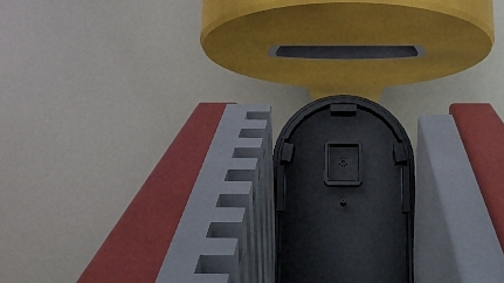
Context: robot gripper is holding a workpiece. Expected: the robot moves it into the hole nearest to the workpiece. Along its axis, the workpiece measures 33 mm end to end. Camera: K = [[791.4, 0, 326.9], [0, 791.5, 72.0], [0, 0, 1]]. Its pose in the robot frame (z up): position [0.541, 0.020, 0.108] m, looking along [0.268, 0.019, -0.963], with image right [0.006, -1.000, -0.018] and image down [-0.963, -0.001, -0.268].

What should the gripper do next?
Move the workpiece 4.6 mm away from the camera. Then guide it straight in.
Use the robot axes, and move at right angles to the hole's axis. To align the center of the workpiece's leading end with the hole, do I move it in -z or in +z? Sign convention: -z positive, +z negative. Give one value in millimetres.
+4.6
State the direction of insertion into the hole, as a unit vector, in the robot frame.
[1.00, 0.00, 0.00]
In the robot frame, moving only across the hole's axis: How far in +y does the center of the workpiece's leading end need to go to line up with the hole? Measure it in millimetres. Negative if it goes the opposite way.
-0.4
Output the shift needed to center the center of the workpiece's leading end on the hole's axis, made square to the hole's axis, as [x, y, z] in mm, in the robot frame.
[0.0, -0.4, -4.6]
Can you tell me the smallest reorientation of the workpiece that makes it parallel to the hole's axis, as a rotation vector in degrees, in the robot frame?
[0, -1, 0]
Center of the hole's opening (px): [346, 52]
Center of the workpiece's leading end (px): [343, 94]
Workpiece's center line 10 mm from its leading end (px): [343, 192]
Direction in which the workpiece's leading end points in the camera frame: [0.01, -0.96, 0.29]
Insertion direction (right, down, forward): [0.01, -0.96, 0.27]
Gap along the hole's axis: 5.9 mm
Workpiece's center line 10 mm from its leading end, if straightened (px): [343, 192]
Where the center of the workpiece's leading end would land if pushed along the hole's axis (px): [343, 39]
